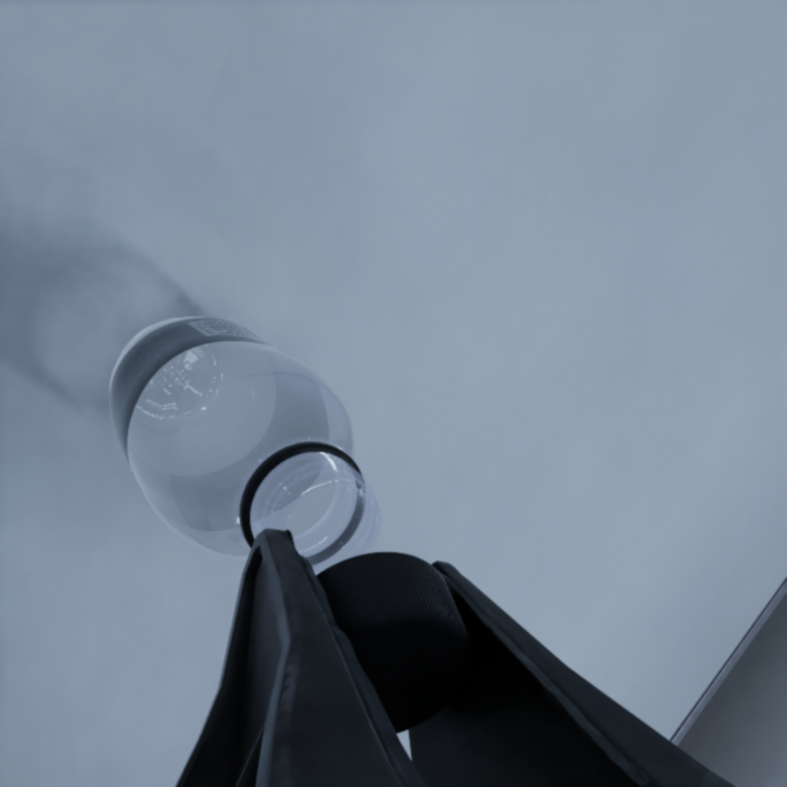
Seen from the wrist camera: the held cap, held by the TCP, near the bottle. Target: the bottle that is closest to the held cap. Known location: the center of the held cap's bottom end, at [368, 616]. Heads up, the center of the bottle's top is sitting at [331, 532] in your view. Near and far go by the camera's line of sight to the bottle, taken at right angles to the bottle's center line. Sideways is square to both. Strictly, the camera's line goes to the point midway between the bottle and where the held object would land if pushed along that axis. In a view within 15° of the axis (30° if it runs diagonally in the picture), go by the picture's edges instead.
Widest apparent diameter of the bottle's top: 118 px
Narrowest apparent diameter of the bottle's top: 94 px
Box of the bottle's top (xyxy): [276, 477, 381, 585]
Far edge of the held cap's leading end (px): [409, 656]
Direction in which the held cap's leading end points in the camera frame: [-0.26, -0.48, 0.84]
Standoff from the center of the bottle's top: 29.5 mm
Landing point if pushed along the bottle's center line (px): [304, 546]

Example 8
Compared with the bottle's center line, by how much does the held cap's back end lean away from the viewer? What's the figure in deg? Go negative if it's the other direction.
3

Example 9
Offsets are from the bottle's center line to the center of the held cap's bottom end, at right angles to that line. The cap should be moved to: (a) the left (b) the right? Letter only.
b

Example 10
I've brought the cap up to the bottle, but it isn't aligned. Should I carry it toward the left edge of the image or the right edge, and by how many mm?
The right edge, 6.0 mm

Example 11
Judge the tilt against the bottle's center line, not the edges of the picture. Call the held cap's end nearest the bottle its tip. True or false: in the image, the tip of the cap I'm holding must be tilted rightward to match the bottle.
False
